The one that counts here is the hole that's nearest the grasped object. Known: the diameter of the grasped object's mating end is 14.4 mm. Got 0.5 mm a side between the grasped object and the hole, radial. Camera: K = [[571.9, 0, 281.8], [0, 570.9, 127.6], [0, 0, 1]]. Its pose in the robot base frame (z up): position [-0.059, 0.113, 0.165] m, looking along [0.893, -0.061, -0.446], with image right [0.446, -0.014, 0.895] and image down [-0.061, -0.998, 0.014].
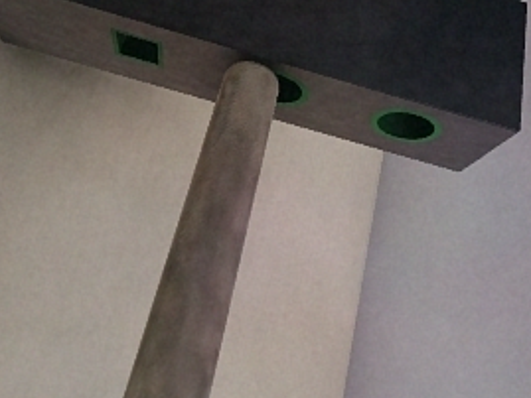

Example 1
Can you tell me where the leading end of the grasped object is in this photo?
x=253, y=76

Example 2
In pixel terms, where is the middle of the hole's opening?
x=273, y=88

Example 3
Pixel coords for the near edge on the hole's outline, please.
x=278, y=74

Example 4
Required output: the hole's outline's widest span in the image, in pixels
58 px

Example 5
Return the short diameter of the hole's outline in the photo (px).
27 px

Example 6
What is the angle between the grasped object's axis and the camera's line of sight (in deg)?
47°

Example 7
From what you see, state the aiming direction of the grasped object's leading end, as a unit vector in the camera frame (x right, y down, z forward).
[0.16, -0.77, 0.62]

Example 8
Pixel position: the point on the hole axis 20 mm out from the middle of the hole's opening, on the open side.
x=255, y=155

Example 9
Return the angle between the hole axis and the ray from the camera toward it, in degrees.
62°

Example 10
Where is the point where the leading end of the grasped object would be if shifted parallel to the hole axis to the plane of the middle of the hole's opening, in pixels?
x=254, y=72

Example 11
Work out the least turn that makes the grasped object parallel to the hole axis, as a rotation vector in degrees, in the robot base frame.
[7, -4, 11]

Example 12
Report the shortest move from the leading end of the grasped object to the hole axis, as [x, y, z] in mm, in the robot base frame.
[6.5, -4.0, 2.2]

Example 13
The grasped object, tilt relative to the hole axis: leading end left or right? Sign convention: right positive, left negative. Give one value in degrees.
-1

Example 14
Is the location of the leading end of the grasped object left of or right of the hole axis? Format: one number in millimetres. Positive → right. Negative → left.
-6.0

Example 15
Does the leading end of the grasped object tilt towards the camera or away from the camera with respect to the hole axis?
Away

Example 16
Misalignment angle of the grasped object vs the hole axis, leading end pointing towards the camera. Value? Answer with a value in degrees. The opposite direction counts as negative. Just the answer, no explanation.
-14

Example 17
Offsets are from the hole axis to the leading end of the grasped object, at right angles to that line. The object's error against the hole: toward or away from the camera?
Toward
